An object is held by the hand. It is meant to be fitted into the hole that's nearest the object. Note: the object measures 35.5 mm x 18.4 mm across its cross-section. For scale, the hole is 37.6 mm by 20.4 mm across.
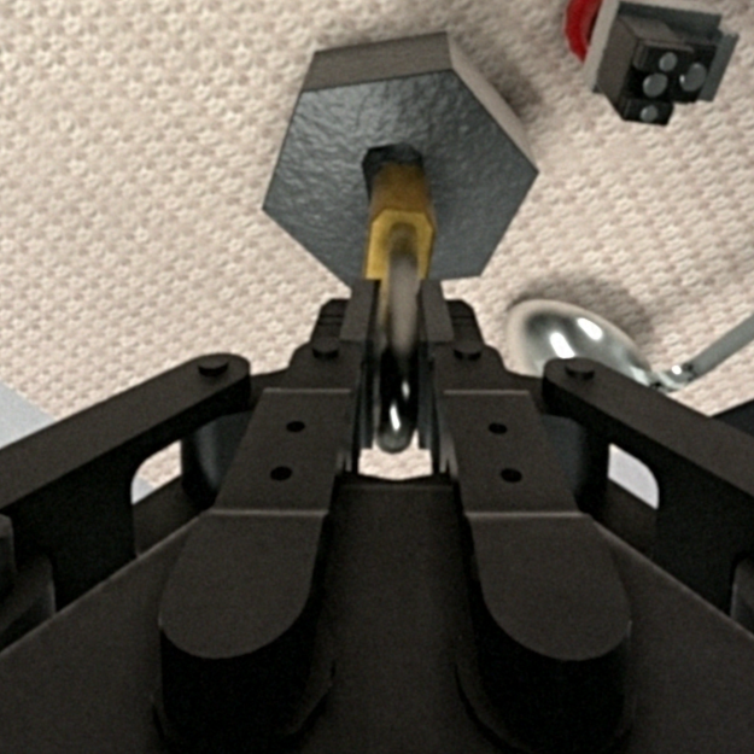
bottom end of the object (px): (397, 213)
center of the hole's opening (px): (397, 192)
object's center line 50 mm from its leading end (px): (397, 305)
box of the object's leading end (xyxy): [366, 162, 429, 261]
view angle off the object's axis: 27°
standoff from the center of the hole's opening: 8.1 mm
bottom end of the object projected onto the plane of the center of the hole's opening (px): (398, 200)
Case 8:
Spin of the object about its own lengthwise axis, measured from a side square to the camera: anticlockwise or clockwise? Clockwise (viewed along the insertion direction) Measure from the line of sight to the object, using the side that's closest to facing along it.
clockwise
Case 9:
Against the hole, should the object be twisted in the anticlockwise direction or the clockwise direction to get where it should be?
anticlockwise
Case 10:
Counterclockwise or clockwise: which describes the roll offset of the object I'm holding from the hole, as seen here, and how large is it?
Clockwise, 17°.
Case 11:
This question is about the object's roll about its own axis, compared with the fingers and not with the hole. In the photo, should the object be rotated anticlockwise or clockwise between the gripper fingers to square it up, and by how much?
It should be rotated 7° anticlockwise between the fingers.
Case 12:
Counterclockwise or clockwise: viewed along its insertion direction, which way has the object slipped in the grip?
It has slipped clockwise in the grip.
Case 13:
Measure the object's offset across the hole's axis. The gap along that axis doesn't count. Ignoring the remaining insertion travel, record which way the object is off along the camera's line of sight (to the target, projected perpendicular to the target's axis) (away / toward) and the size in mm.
Away, 3.0 mm
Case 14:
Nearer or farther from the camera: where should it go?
nearer
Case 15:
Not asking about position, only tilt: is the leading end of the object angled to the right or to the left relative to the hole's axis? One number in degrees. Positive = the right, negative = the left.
-1
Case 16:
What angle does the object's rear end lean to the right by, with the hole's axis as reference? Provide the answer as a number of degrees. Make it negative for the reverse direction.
1
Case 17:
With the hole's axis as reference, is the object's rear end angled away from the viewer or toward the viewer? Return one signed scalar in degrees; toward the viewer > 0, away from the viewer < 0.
8
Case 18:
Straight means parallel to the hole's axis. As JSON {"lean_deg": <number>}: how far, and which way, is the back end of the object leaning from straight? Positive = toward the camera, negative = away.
{"lean_deg": 8}
